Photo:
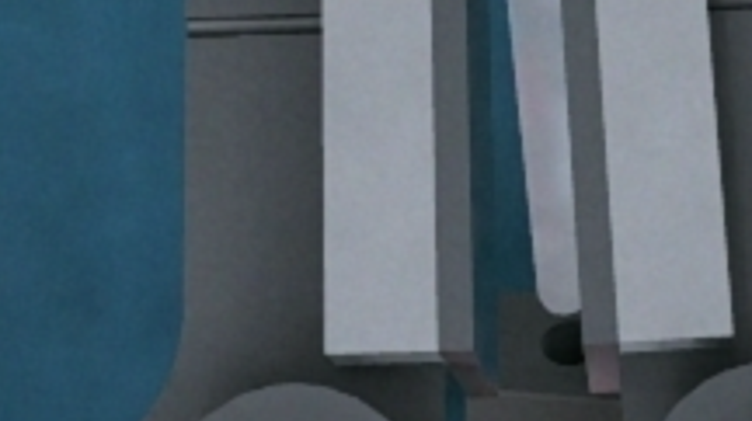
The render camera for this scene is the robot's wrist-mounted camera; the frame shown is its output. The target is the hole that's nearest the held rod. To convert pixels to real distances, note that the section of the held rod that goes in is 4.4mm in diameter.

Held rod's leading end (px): [563, 293]
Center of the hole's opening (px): [570, 343]
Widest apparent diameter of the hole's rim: 60 px
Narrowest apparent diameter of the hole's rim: 44 px
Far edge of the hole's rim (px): [568, 320]
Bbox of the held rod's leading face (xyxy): [538, 268, 589, 317]
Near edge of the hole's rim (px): [572, 365]
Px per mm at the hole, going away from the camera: 8.4
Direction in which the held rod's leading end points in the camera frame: [0.08, 0.46, 0.88]
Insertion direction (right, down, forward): [0.10, 0.78, 0.62]
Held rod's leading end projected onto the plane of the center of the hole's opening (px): [568, 346]
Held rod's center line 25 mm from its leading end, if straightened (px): [543, 73]
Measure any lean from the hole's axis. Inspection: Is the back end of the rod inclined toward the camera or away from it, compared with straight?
The back end is inclined 24° toward the camera.
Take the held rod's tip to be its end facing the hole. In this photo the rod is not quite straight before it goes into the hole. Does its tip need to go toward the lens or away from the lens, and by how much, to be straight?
Toward the lens, 24°
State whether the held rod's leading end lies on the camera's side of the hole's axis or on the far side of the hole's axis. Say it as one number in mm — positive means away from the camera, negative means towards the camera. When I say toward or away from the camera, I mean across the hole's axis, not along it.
-0.4
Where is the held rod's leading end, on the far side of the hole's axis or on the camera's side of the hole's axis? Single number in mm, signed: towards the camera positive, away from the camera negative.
0.4
